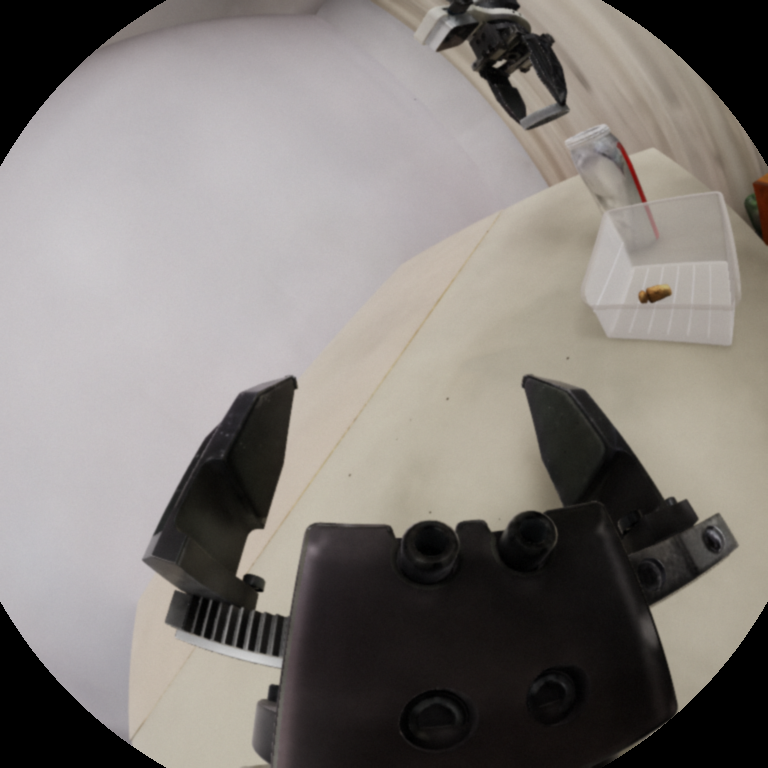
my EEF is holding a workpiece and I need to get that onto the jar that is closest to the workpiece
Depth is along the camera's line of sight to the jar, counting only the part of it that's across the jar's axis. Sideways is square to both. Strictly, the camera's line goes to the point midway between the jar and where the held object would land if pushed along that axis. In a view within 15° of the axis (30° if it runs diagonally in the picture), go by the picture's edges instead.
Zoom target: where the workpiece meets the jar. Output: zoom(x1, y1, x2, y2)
zoom(490, 70, 650, 230)
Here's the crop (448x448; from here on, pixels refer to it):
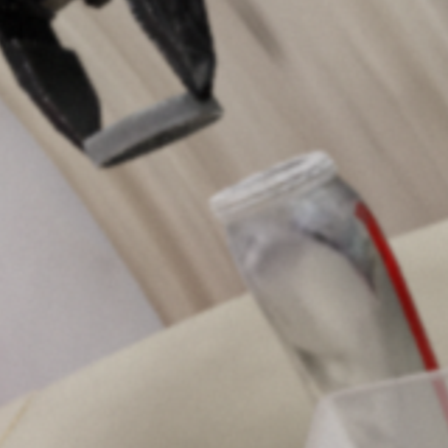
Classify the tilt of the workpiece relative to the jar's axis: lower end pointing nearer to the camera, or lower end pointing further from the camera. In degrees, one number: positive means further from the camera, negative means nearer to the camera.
-5
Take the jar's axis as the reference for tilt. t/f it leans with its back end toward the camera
false
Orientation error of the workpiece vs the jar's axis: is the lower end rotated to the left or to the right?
Left
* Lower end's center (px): (160, 141)
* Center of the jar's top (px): (265, 174)
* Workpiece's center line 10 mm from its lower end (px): (144, 115)
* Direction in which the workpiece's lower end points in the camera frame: [0.55, 0.75, 0.38]
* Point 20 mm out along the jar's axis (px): (229, 119)
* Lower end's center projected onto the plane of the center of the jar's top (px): (201, 200)
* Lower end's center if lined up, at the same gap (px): (223, 109)
